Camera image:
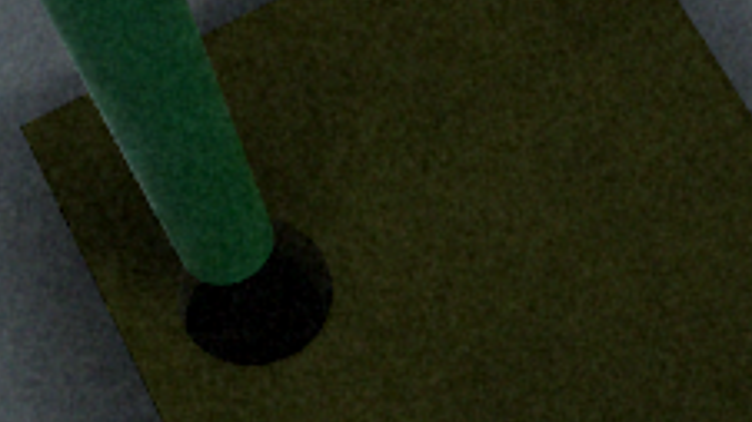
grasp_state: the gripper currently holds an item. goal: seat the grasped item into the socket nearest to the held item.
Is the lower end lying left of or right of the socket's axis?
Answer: Left
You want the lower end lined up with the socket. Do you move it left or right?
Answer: Right
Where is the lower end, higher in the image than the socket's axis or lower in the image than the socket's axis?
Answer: Higher
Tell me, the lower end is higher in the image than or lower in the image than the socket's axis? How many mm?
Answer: Higher, 3.5 mm
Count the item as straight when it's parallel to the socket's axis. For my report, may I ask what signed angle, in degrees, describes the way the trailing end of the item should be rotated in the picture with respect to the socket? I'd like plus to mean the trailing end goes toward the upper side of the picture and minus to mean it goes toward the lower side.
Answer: -13.3°
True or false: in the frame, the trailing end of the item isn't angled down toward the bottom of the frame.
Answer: True
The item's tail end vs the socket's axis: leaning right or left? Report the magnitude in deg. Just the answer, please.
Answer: Left, 7.8°
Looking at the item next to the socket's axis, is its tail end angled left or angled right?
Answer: Left
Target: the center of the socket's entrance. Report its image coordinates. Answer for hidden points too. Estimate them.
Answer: (253, 291)
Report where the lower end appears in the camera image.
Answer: (225, 242)
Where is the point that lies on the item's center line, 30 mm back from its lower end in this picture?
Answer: (147, 58)
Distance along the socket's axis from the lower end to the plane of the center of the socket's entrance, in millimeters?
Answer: Unclear when looking along the axis: about 3 to 16 mm. A look from the side would settle it.
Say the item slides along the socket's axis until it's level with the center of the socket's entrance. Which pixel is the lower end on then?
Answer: (227, 252)
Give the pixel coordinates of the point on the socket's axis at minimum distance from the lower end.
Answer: (253, 282)
